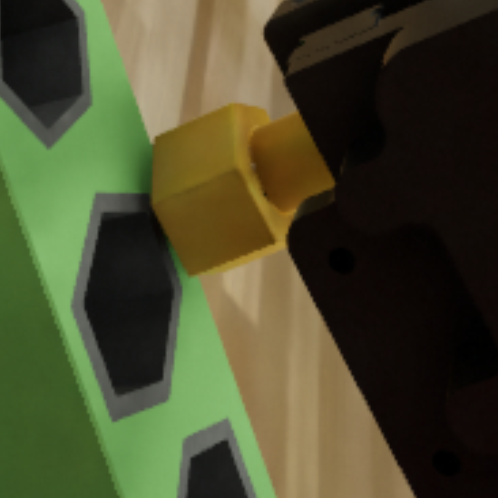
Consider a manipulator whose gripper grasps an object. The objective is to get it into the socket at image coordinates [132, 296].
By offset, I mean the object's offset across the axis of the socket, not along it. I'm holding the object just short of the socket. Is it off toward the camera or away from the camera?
It's off away from the camera.
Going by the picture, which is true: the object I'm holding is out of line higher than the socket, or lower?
higher
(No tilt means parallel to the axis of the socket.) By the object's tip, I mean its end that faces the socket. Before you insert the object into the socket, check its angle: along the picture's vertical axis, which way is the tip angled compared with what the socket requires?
Down
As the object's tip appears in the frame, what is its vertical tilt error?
Tip tilted down
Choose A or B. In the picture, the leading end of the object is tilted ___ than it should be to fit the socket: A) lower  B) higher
A
